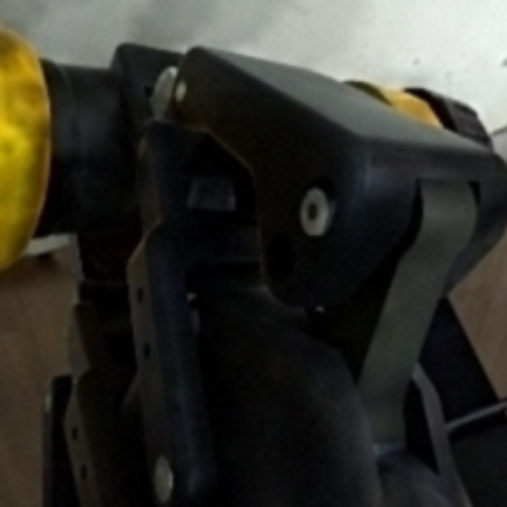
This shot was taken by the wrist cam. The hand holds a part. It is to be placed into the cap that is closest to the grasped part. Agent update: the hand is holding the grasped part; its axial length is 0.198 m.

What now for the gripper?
Swing the part's tail end 4 degrees up in the image and 3 degrees farther from the camera, pivoting on its leading end. Shift the part 2.4 mm farther from the camera. Then push it straight in.
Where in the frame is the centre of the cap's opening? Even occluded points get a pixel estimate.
[405, 153]
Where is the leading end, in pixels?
[396, 152]
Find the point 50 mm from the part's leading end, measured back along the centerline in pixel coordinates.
[294, 151]
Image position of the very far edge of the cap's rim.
[363, 148]
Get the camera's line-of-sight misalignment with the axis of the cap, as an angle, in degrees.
42 degrees
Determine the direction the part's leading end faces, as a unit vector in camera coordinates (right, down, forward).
[0.75, 0.06, 0.65]
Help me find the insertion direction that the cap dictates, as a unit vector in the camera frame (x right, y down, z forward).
[0.78, 0.14, 0.62]
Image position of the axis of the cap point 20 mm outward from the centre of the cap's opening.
[369, 149]
